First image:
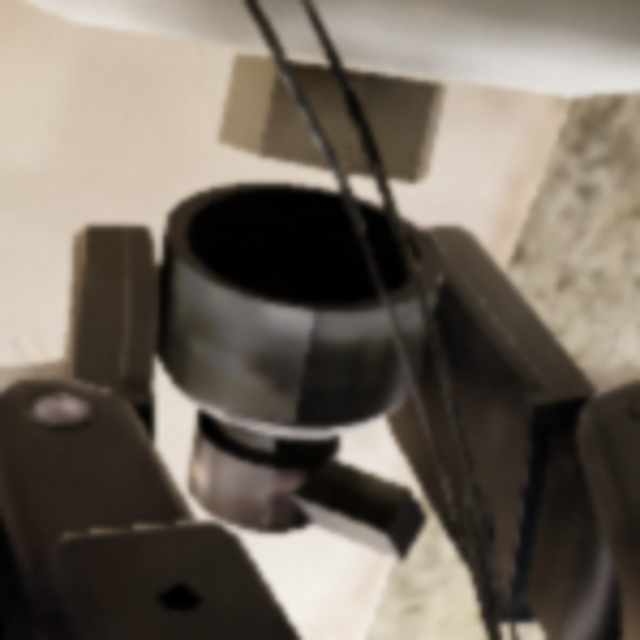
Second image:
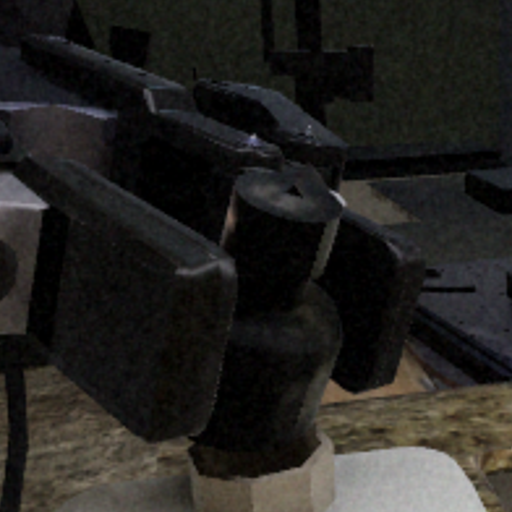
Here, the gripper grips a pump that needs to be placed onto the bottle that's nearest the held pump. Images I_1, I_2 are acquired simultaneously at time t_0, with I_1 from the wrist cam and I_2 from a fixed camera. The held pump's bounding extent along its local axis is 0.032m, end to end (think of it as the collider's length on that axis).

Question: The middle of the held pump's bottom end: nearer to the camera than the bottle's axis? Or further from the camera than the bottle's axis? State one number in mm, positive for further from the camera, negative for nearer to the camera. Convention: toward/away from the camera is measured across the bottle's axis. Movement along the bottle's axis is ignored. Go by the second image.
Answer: 2
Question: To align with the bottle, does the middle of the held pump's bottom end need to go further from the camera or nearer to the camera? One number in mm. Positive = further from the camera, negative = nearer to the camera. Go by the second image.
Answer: -2
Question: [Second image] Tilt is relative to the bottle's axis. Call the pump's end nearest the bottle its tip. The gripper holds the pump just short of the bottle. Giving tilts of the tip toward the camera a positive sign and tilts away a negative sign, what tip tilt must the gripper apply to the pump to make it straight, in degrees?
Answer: +15°
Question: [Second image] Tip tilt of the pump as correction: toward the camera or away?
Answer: As correction, the tip should be tilted 15° toward the camera.
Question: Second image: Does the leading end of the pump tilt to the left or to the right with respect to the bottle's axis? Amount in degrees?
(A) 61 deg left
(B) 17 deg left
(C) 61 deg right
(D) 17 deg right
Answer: B
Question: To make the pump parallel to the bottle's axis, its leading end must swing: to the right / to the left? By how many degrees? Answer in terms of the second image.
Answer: 17 deg right
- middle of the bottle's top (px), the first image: (322, 160)
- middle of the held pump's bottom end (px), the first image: (303, 237)
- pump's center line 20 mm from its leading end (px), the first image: (271, 409)
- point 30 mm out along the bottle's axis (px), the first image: (257, 463)
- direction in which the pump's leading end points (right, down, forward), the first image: [0.07, -0.85, -0.53]
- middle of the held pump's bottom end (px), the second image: (233, 394)
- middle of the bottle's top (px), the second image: (259, 446)
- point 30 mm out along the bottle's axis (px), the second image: (240, 232)
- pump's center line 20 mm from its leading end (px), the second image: (269, 270)
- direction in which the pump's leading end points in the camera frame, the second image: [-0.30, 0.82, 0.48]
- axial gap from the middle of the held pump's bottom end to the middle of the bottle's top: 7 mm
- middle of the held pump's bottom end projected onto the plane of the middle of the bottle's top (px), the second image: (238, 440)
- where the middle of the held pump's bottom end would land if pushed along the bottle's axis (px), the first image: (318, 163)
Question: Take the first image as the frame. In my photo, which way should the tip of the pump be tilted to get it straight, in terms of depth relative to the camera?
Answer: Away from the camera
